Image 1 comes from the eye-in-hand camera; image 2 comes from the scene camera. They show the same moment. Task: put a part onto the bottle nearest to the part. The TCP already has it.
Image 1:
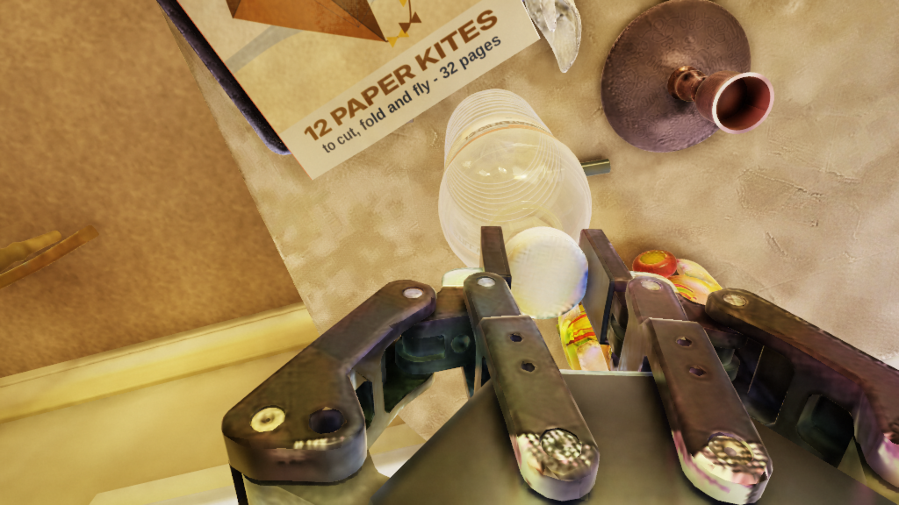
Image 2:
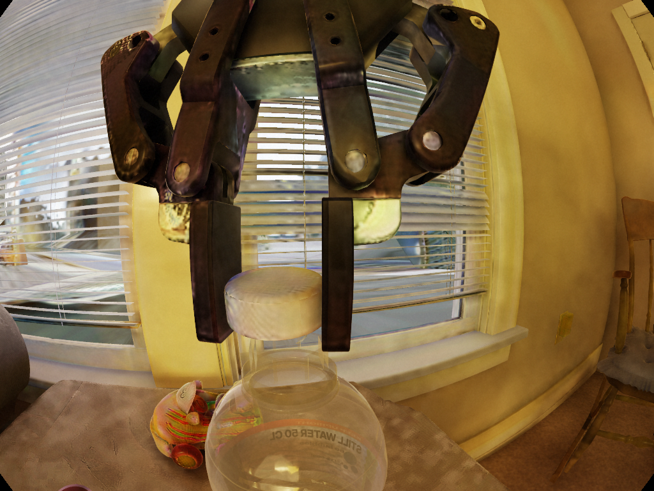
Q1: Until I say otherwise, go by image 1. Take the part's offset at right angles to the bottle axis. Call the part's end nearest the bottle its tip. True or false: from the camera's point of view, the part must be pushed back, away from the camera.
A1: False
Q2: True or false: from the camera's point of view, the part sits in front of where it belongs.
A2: False
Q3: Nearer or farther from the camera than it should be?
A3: farther
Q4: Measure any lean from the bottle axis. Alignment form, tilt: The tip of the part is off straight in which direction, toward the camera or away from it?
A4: The tip is off straight by 9° away from the camera.
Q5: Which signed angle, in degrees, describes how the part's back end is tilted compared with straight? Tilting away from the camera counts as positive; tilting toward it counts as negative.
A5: -9°
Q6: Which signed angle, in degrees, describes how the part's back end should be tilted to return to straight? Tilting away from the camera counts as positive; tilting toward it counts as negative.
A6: +9°
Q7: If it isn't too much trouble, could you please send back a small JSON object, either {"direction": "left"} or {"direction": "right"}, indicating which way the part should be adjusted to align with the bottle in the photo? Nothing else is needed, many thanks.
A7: {"direction": "left"}
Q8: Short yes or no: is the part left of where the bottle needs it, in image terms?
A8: No
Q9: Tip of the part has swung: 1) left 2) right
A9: 1
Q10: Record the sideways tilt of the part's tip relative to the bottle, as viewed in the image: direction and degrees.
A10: Left, 3°
